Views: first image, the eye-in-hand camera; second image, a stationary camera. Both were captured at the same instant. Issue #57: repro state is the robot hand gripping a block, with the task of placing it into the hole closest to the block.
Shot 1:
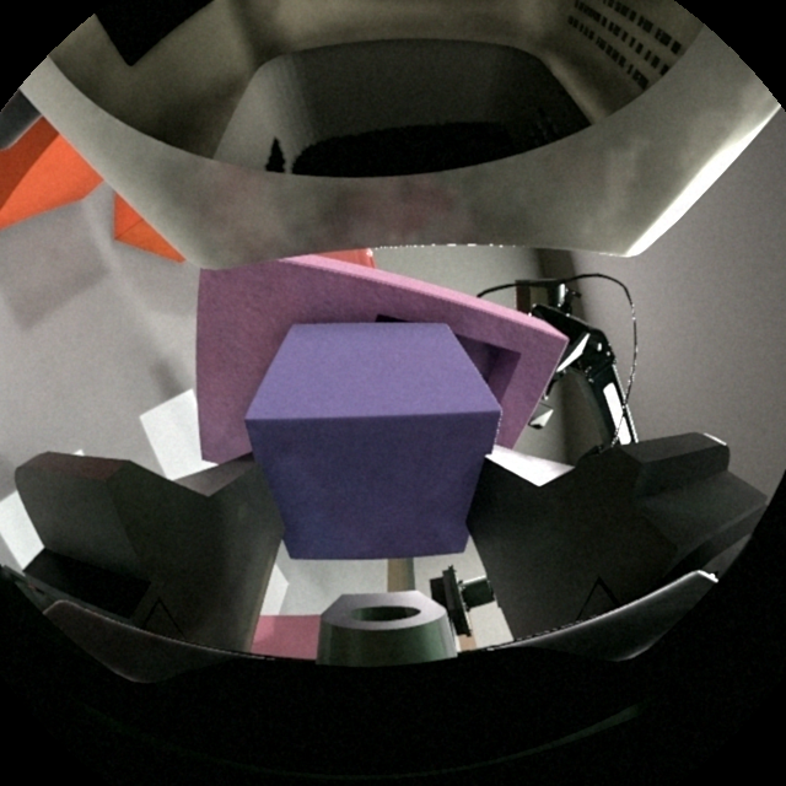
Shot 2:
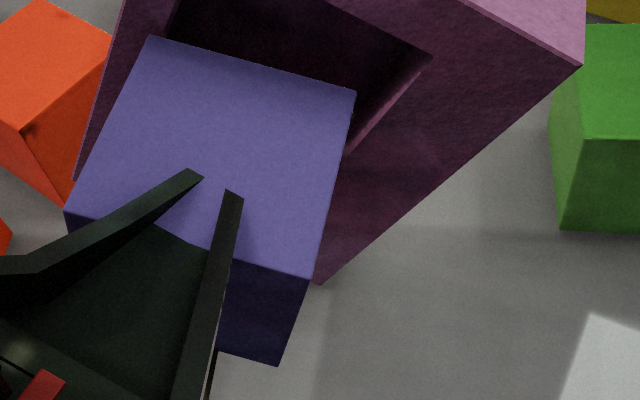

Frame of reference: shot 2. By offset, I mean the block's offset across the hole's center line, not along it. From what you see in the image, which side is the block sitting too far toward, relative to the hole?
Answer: The left

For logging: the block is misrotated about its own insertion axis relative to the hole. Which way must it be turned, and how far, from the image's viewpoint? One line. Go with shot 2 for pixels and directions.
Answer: clockwise 14.3 degrees

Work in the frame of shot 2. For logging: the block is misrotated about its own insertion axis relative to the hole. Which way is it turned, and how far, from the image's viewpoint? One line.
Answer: counterclockwise 14.3 degrees

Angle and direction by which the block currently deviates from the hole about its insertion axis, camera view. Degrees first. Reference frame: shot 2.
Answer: 14.3° counterclockwise

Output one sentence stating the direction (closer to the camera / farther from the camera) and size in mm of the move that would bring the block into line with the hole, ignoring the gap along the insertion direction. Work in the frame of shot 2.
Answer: Move it 26 mm closer to the camera.

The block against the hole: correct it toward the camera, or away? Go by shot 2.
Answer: toward the camera
